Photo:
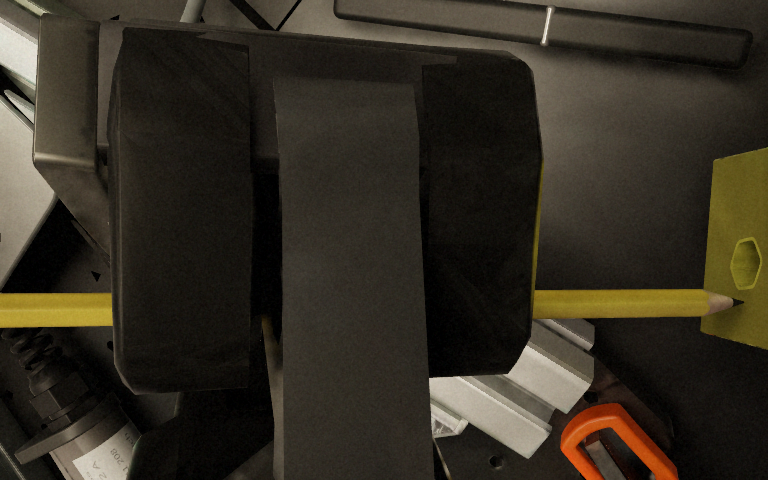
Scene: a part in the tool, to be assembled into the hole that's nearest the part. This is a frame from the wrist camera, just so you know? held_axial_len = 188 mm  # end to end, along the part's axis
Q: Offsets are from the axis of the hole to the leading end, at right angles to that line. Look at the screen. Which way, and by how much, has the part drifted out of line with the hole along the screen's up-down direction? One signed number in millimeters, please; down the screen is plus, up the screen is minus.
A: +9.6 mm
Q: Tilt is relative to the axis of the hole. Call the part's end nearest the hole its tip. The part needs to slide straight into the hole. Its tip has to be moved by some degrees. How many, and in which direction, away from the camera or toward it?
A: 10 degrees, toward the camera.
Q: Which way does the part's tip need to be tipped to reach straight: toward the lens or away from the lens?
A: Toward the lens, by 10°.
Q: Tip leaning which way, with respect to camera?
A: Away from the camera.
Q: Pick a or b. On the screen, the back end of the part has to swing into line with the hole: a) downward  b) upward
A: b
